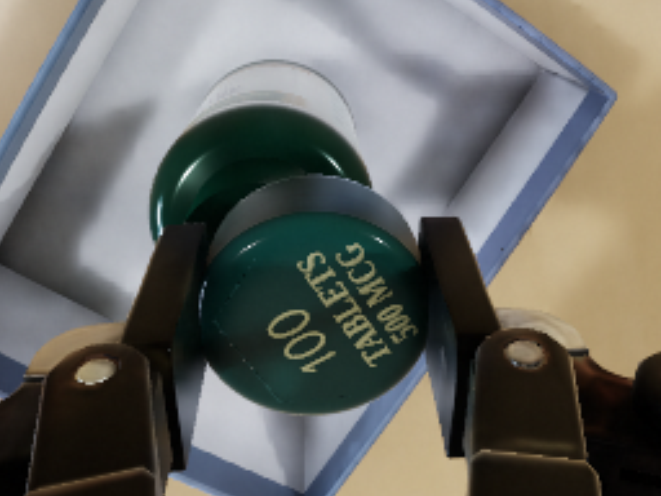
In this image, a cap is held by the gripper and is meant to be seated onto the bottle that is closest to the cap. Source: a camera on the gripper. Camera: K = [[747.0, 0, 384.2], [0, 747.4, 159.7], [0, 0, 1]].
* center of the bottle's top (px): (256, 261)
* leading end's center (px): (315, 270)
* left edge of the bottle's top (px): (173, 257)
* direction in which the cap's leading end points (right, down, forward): [-0.08, -0.37, 0.92]
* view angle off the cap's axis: 30°
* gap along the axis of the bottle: 4.7 mm
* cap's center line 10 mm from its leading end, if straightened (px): (316, 293)
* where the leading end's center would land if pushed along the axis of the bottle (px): (314, 260)
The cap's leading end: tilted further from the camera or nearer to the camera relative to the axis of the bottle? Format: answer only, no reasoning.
nearer
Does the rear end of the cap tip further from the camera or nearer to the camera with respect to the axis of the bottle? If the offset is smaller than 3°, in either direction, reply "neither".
further
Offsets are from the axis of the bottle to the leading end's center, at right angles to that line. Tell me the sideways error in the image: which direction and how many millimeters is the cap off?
Right, 11.0 mm
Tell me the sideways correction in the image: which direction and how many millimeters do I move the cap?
Left, 11.0 mm
